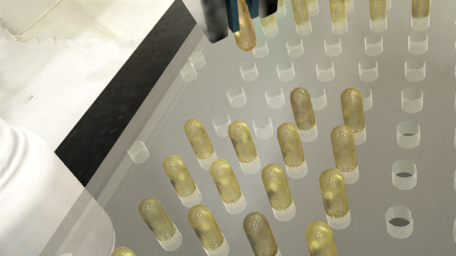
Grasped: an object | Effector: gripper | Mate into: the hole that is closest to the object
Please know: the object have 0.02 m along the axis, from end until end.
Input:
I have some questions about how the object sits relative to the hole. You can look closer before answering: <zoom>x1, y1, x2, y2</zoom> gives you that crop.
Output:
<zoom>180, 0, 360, 180</zoom>
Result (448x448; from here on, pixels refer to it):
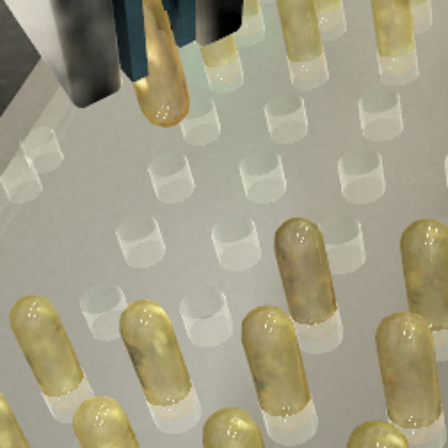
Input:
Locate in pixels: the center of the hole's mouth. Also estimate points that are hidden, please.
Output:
(202, 302)
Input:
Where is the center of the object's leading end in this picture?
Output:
(171, 121)
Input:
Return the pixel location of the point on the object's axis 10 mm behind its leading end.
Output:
(151, 55)
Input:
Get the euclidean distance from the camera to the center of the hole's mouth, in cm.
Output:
14.7 cm
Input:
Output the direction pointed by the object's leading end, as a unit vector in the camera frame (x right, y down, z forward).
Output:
[0.26, 0.64, 0.72]
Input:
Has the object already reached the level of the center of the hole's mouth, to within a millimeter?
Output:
No
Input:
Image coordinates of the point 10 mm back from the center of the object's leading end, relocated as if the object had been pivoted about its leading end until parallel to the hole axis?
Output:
(150, 51)
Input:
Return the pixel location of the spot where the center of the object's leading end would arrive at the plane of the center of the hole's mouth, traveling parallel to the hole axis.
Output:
(217, 277)
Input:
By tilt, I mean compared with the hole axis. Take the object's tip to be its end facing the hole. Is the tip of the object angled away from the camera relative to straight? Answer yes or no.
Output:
yes
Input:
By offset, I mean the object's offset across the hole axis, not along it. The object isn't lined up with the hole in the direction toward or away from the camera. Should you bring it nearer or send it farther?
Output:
Nearer
